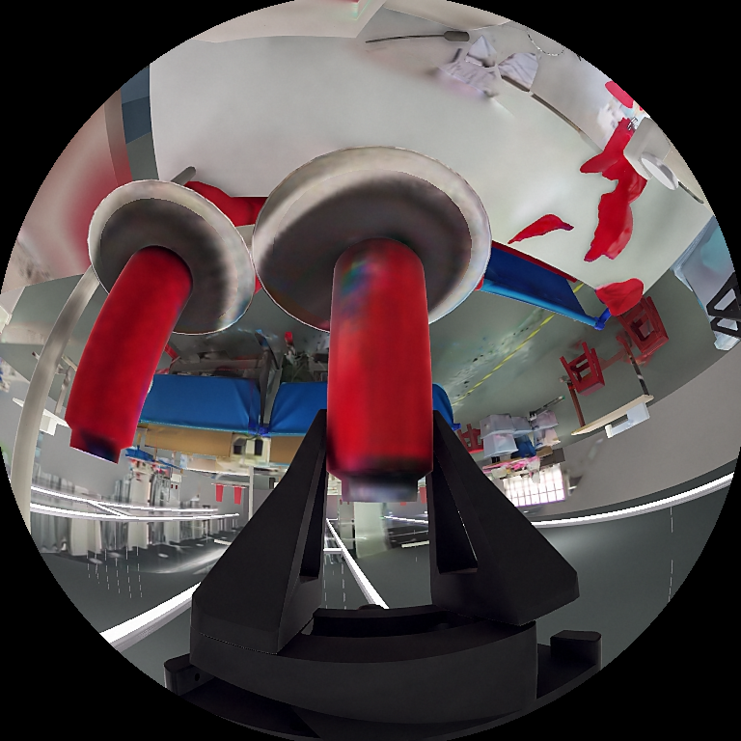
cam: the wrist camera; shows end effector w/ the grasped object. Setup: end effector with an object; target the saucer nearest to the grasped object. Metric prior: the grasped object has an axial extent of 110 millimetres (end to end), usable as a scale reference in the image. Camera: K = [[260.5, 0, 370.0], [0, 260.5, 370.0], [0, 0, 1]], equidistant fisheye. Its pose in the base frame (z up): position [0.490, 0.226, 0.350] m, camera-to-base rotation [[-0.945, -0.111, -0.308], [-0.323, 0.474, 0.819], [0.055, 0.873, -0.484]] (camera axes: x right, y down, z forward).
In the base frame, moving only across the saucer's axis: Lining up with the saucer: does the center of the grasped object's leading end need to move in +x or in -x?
+x

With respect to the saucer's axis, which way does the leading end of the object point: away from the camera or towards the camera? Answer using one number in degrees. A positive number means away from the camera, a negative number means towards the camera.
0

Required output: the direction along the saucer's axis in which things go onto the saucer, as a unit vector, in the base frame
[0.00, 0.00, -1.00]

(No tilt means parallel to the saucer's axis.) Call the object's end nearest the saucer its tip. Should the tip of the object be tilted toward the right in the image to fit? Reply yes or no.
no

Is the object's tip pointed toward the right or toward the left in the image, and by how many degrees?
Toward the right, 4°

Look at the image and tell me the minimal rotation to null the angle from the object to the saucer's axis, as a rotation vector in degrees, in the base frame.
[2, -4, 0]

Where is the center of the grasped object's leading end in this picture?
(378, 271)

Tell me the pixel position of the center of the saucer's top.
(373, 265)

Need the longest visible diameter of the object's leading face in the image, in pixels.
85

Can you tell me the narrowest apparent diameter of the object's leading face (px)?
64

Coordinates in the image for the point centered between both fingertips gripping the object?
(378, 418)

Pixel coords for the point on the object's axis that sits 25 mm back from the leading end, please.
(379, 305)

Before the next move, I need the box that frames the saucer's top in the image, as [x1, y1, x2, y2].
[252, 144, 491, 336]

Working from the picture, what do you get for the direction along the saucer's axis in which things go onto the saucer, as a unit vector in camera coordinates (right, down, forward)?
[-0.05, -0.87, 0.48]

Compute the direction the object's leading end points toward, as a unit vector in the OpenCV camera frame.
[0.01, -0.88, 0.48]

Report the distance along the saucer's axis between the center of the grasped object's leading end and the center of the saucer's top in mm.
4.3 mm

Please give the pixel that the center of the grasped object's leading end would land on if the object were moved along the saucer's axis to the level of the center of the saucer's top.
(378, 266)

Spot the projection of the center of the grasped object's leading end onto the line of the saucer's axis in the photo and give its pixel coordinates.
(374, 270)

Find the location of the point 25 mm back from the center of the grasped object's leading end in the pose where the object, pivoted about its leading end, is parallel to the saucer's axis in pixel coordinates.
(382, 305)

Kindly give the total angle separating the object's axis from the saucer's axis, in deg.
4
